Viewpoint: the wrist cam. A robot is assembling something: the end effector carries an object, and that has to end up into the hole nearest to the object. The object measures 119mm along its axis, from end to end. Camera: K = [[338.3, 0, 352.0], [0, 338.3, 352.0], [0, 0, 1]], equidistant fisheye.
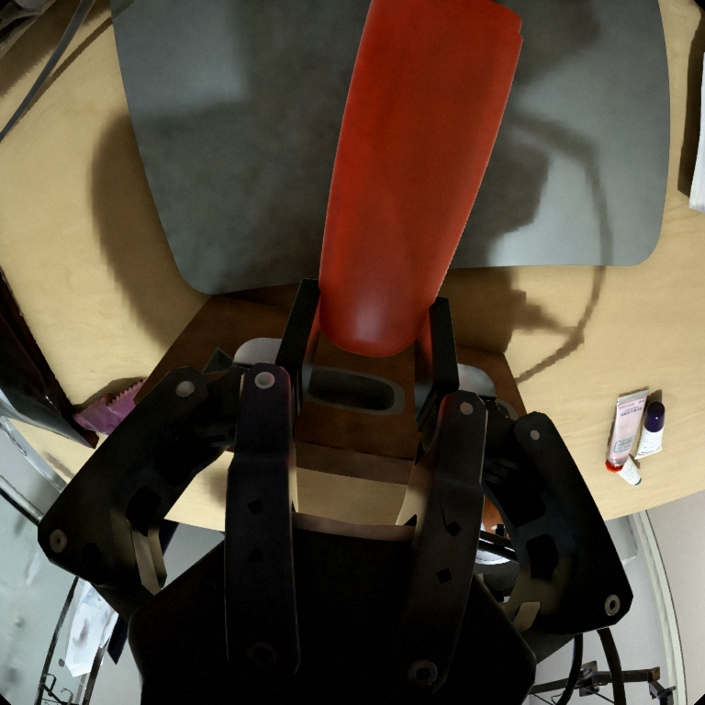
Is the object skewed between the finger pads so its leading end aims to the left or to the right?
Left

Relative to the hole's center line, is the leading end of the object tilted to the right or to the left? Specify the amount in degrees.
1° left

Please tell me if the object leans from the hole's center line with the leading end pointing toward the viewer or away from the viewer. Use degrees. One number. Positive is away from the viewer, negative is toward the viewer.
-4

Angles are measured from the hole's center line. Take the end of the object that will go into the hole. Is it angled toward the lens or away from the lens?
Toward the lens

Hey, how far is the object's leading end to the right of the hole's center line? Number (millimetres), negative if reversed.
-0.1

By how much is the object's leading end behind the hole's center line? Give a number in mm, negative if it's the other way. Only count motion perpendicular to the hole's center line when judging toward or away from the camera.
-0.2

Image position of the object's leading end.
(360, 349)

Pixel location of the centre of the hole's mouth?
(350, 389)

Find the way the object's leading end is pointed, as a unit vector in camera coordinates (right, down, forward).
[-0.21, 0.80, 0.56]

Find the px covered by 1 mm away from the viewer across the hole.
1.8

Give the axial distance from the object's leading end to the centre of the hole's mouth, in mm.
20.8

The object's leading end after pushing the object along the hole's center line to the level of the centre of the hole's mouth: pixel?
(350, 389)

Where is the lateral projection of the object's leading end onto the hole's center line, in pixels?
(361, 348)

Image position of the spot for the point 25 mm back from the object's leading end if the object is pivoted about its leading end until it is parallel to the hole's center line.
(376, 287)

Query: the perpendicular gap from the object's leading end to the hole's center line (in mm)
0.2
